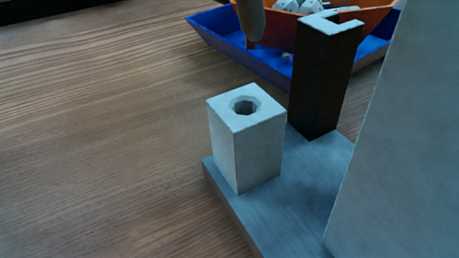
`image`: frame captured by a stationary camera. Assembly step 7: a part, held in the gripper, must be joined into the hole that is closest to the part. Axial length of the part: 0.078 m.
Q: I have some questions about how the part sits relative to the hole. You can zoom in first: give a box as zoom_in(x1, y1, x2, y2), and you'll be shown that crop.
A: zoom_in(150, 0, 330, 180)
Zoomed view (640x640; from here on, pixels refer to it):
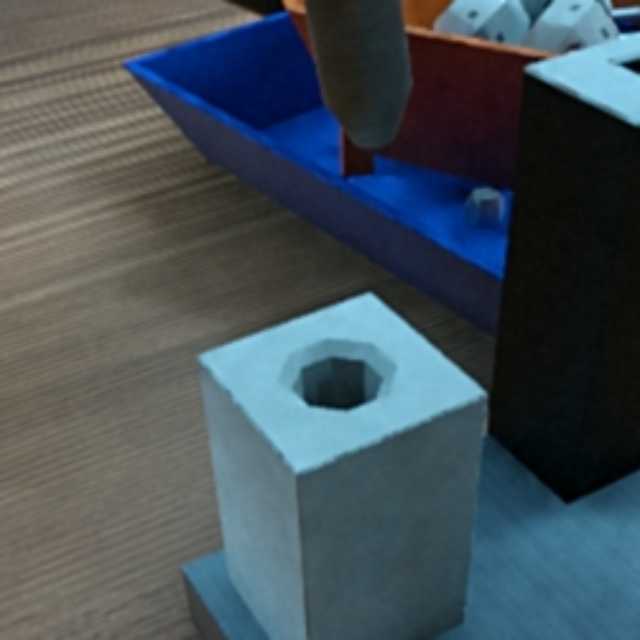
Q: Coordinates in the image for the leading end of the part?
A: [374, 136]
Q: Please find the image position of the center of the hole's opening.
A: [337, 373]
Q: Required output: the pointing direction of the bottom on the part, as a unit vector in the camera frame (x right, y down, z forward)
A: [0.21, 0.58, 0.79]
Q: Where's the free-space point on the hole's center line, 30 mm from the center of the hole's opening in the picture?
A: [330, 116]
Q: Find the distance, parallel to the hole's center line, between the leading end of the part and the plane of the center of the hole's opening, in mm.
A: 28 mm
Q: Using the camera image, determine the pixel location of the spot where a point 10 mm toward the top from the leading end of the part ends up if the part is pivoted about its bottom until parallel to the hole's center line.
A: [375, 26]
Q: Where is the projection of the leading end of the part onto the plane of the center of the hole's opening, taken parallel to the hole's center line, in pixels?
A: [373, 376]
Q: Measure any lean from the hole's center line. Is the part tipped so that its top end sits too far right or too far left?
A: left
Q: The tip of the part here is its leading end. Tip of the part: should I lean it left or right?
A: Left.
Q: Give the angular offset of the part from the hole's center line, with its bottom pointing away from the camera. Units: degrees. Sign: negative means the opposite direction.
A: 12
